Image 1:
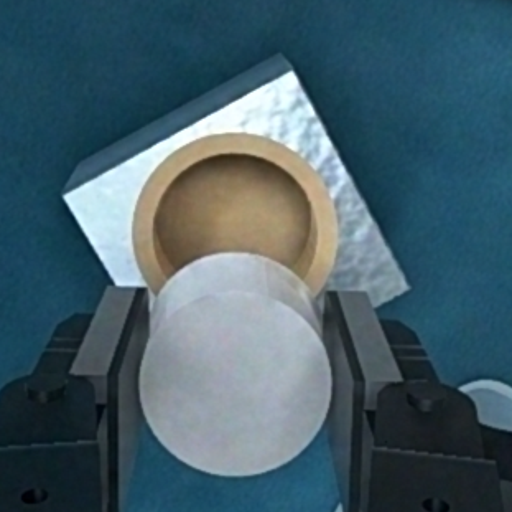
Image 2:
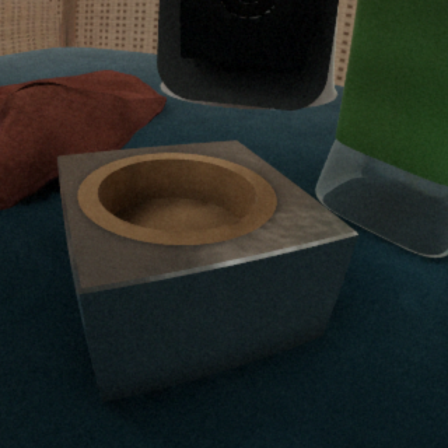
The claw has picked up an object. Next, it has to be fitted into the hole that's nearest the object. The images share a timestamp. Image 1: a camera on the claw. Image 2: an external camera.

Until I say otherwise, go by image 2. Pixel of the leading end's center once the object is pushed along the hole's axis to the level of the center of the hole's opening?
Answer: (236, 196)
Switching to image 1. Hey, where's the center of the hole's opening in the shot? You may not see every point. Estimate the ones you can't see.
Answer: (235, 235)
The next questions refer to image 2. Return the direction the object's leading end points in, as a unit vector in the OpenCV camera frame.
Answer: [0.00, 0.86, 0.50]
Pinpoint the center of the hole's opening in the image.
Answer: (177, 188)
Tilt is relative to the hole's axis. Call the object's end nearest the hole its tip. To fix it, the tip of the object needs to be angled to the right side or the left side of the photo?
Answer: It needs to be angled to the left side.
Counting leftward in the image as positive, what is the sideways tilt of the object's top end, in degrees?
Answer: 4.1°
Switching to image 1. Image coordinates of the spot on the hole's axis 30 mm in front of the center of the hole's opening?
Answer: (241, 288)
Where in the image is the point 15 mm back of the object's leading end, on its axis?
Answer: (235, 376)
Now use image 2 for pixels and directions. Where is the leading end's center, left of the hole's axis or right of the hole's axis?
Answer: Right
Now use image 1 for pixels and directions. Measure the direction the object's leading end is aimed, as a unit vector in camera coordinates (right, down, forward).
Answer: [0.02, -0.11, 0.99]
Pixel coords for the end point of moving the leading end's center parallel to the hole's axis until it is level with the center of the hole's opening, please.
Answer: (232, 294)
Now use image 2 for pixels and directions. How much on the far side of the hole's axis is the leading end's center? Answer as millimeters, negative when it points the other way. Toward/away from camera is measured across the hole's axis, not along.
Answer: -1.4
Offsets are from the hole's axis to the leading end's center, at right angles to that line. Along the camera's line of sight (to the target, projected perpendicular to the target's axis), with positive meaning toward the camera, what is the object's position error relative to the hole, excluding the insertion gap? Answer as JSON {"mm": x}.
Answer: {"mm": 1.4}
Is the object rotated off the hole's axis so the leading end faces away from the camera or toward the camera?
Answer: Away
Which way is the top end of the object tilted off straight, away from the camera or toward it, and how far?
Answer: Toward the camera, 2.8 degrees
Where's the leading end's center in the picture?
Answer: (249, 84)
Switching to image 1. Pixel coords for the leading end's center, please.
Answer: (236, 343)
